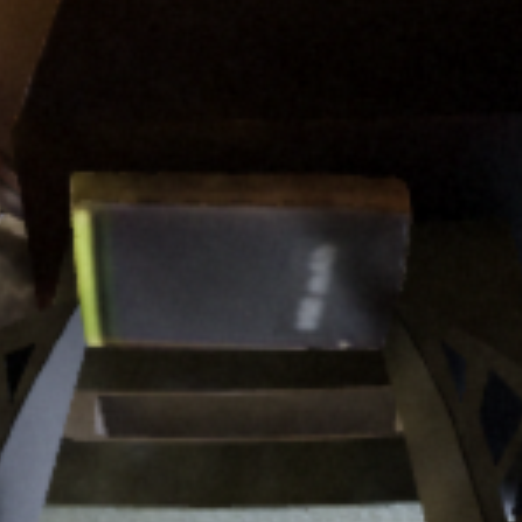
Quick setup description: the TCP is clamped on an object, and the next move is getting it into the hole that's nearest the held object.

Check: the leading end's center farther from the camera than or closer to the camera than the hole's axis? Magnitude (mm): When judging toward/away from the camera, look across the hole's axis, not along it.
farther, 1.9 mm
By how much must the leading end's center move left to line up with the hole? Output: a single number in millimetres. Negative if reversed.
-0.3
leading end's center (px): [239, 341]
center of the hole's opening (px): [247, 415]
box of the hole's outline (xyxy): [90, 389, 406, 436]
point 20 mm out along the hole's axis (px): [242, 351]
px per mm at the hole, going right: 5.1
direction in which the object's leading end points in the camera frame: [0.06, 0.86, 0.51]
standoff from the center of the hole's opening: 20.7 mm
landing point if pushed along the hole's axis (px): [245, 408]
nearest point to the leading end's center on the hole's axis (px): [242, 349]
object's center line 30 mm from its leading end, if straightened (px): [229, 222]
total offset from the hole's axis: 1.9 mm
